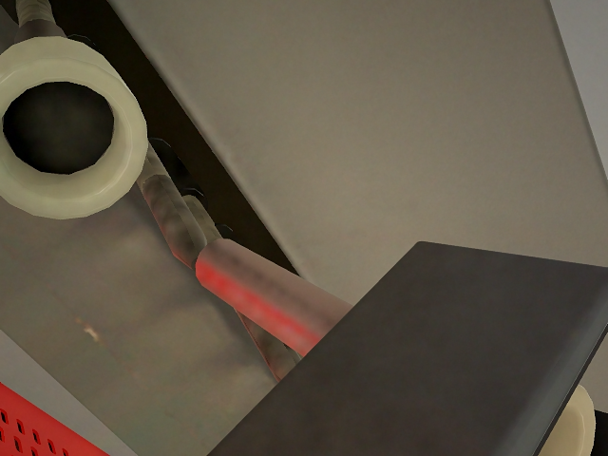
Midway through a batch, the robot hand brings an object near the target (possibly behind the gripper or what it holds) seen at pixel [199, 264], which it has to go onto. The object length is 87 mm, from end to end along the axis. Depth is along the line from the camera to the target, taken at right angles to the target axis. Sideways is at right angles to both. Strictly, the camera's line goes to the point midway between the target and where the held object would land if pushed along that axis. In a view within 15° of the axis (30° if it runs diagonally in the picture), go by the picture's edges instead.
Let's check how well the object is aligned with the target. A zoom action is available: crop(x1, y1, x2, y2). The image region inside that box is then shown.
crop(160, 230, 290, 360)
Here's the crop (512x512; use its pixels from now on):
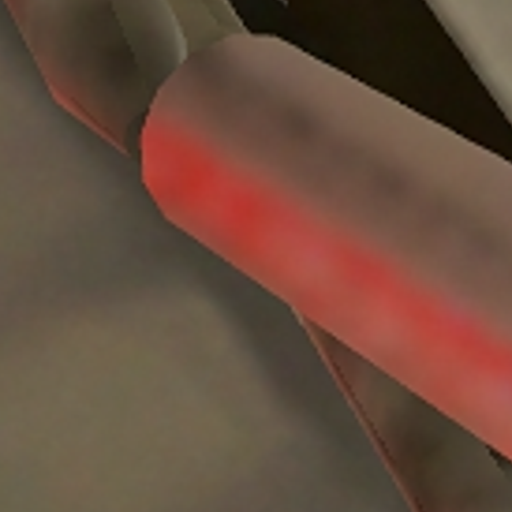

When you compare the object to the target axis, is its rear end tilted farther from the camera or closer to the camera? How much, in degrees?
0 deg

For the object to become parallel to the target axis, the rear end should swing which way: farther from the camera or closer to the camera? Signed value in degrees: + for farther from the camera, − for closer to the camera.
0

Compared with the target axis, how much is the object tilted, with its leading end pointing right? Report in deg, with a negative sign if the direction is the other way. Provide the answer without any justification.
-14

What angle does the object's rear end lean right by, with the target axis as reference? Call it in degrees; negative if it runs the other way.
14

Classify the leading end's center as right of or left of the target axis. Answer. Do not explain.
Right
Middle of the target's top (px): x=158, y=137
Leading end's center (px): x=238, y=136
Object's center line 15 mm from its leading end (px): x=369, y=217
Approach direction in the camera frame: [-0.36, -0.37, 0.85]
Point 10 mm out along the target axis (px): x=201, y=215
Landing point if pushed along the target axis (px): x=225, y=116
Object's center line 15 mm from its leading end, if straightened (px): x=312, y=258
